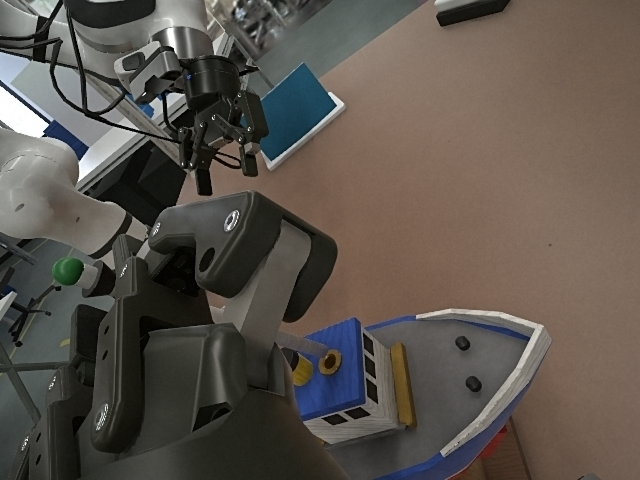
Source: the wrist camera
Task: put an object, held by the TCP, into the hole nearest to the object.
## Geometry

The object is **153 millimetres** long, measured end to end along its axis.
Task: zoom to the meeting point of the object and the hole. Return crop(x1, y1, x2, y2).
crop(290, 290, 390, 390)
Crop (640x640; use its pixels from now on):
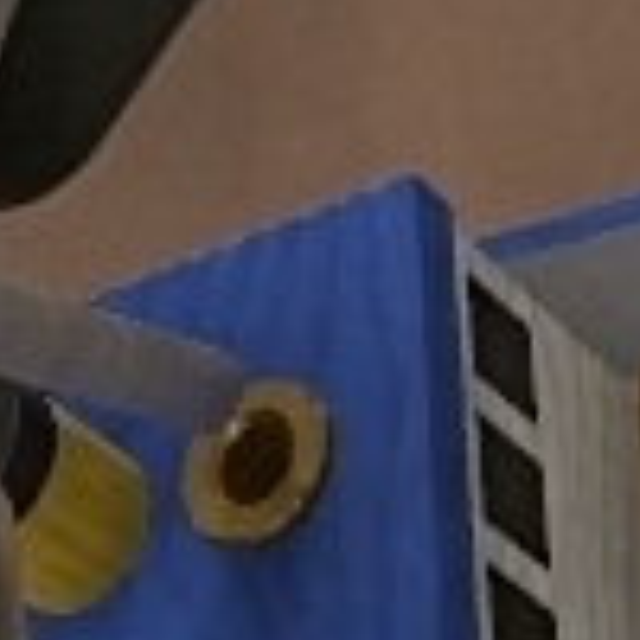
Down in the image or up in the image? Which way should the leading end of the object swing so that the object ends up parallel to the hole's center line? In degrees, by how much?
down, 14°
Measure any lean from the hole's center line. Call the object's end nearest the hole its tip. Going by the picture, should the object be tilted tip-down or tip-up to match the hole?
tip-down
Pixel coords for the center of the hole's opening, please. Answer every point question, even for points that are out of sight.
[249, 459]
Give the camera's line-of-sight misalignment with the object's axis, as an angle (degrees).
44°
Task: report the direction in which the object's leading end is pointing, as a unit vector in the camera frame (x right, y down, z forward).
[0.67, 0.38, 0.64]
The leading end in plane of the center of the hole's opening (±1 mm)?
no
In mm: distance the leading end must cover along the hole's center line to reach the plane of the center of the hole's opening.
10.4 mm
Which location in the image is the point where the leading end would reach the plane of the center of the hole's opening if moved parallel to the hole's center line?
[285, 445]
